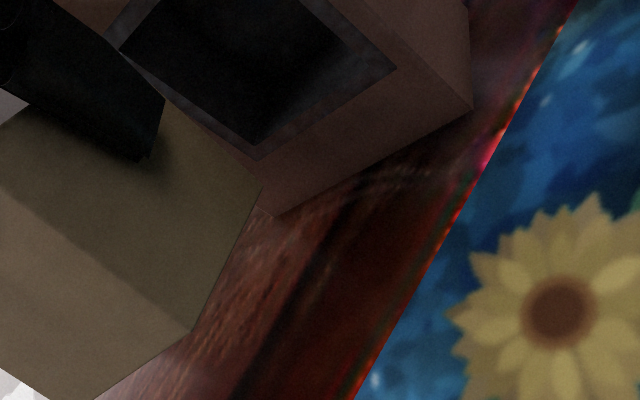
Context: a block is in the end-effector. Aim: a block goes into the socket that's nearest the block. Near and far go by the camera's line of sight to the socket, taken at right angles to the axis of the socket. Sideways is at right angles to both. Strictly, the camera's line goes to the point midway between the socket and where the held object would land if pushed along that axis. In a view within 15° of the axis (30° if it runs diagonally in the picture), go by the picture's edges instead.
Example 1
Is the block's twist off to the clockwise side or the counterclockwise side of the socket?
counterclockwise
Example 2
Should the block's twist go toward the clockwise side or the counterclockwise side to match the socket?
clockwise
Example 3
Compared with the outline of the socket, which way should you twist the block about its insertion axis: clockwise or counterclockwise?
Twist it clockwise.
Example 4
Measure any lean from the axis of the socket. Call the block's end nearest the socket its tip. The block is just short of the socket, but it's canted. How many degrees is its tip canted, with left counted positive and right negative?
-10°
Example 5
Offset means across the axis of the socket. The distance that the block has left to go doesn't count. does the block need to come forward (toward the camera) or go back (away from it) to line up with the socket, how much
forward, 29 mm
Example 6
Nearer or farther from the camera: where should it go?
nearer
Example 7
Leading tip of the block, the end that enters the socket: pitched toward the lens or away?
Away
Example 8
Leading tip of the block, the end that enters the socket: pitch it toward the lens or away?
Toward the lens
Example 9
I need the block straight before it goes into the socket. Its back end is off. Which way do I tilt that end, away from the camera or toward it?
Away from the camera.
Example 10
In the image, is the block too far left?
Yes
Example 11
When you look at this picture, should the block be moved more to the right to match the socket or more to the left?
right
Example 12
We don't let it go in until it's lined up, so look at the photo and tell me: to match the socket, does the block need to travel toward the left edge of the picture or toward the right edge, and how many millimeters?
Toward the right edge, 17 mm
